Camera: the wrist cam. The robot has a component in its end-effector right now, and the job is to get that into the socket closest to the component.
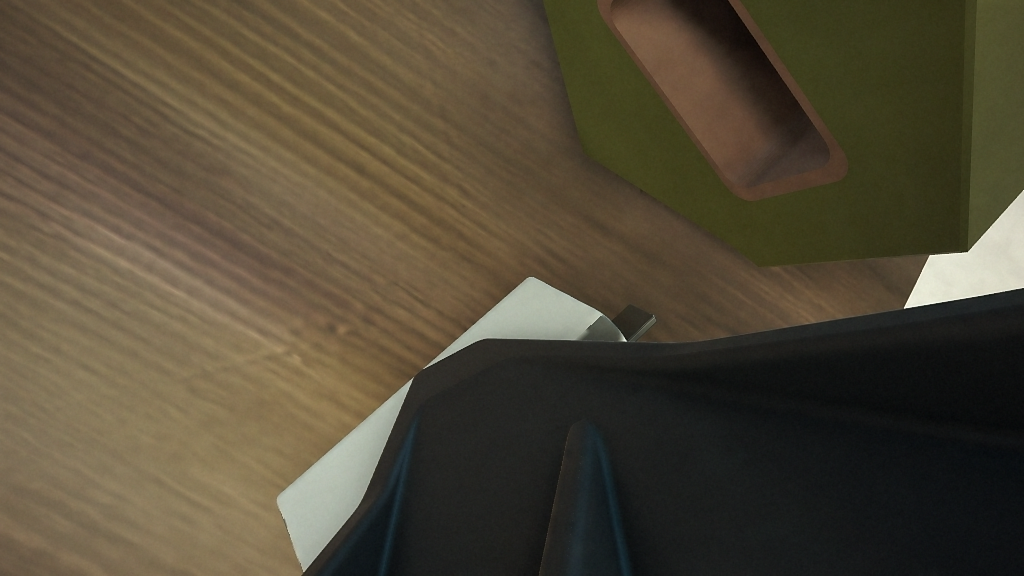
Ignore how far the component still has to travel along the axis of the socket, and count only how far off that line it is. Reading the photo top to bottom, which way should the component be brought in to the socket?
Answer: Toward the top
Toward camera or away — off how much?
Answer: 7.7 mm away from the camera.
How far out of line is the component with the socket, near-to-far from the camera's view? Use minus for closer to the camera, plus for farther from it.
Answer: +7.7 mm
